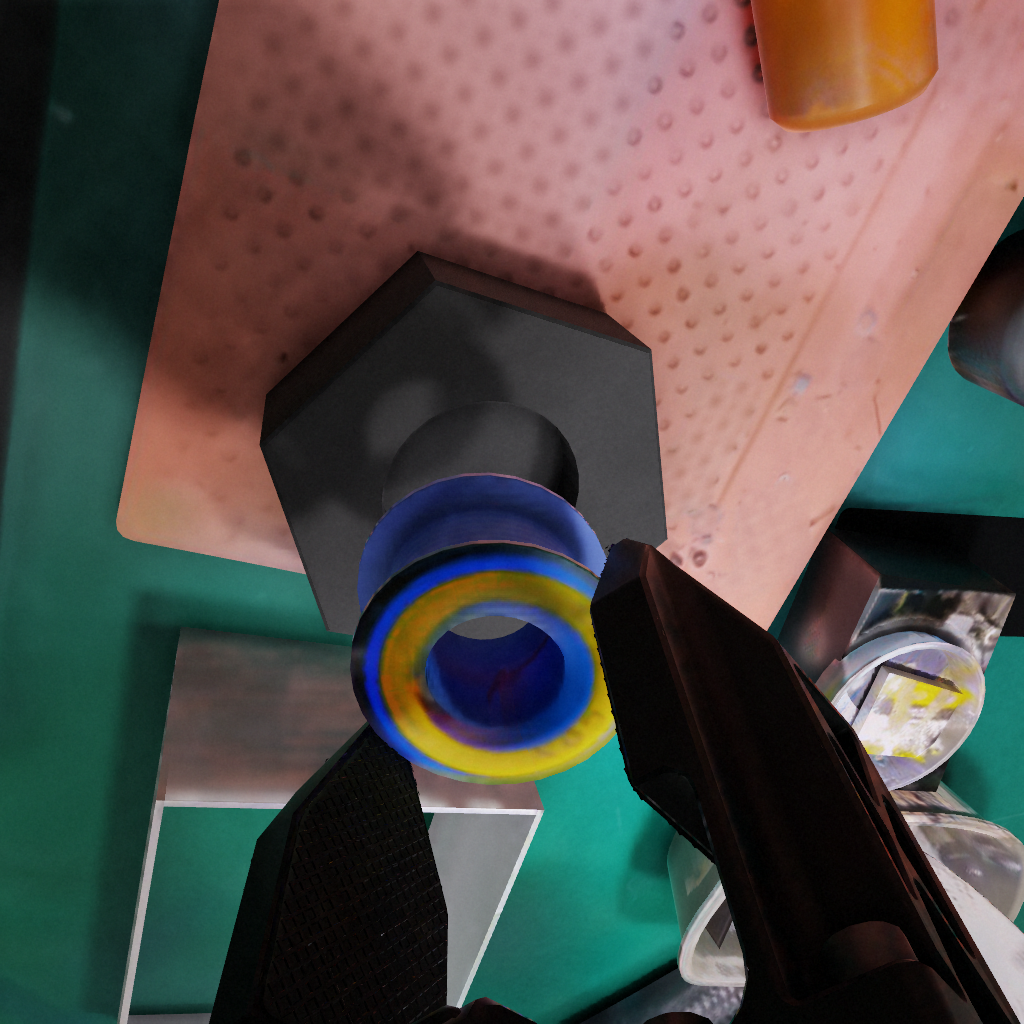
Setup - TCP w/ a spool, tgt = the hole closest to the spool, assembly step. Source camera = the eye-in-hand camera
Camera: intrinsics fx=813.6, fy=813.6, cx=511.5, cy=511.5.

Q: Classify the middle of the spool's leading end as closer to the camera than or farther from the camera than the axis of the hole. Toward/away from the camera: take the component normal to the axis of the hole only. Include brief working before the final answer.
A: Leading end at [483, 588], hole at [482, 497]
Gap along the axis ≈ 40.7 mm
Pushed straight in, it lands at [448, 485]
Its miss has a component of 23.6 px closer to the camera
Scale that way ≈ 4.1 px/mm
Offset = 23.6 / 4.1 = 5.8 mm
Final answer: Closer
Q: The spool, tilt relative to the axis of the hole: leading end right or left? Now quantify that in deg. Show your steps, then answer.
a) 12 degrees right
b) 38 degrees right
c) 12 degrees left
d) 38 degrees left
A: Leading end at [483, 588]
20 mm back along its center line: [477, 662]
If it were straight, that would be at [508, 661]
The difference has a component of 28.8 px left
At about 6.74 px/mm, that's 28.8 / 6.74 = 4.3 mm
Its tail end leans asin(4.3 / 20) = 12° that way, so its leading end points right
Final answer: a
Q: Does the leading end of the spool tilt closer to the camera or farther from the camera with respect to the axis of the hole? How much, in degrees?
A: Farther, 5 degrees
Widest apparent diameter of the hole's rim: 202 px
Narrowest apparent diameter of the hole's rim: 176 px
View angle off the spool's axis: 33 degrees
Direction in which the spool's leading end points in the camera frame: [0.01, -0.46, 0.89]
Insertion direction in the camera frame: [-0.21, -0.46, 0.86]
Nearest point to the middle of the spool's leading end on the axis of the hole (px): [525, 602]
